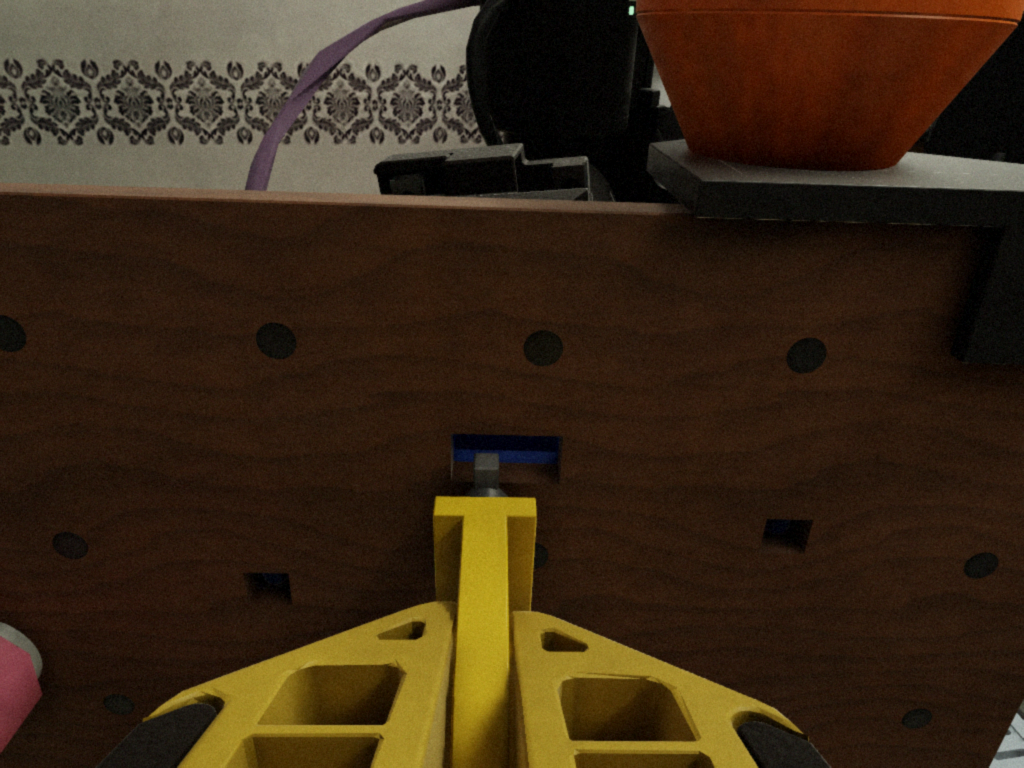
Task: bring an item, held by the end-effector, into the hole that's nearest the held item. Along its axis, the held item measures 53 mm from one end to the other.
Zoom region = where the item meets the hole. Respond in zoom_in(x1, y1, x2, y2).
zoom_in(190, 318, 640, 768)
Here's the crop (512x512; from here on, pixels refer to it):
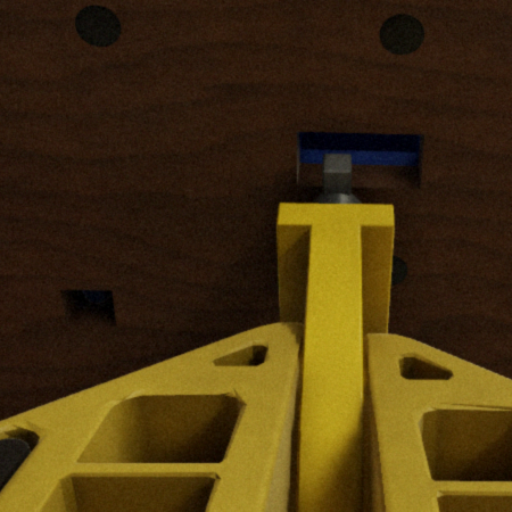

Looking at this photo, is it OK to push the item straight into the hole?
Not yet. Tilt the item's back end 6 deg closer to the camera, pivoting on its leading end. Move the item 3 mm right and 5 mm closer to the camera. Then guide it straight in.

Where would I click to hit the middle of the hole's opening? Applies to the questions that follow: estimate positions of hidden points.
x=359, y=160

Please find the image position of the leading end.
x=336, y=196

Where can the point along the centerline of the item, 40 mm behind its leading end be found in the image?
x=331, y=450

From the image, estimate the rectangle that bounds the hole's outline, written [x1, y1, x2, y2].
[297, 132, 423, 187]

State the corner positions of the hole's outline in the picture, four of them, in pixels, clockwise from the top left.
x=297, y=132, x=423, y=135, x=420, y=187, x=297, y=184

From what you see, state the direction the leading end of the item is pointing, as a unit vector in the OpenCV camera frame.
[-0.02, -0.54, 0.84]

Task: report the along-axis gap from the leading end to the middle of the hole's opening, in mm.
1 mm

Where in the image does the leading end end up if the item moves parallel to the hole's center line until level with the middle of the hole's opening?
x=336, y=190

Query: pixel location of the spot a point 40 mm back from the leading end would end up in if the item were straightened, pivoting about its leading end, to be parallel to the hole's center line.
x=326, y=426

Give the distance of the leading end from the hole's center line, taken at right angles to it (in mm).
6 mm
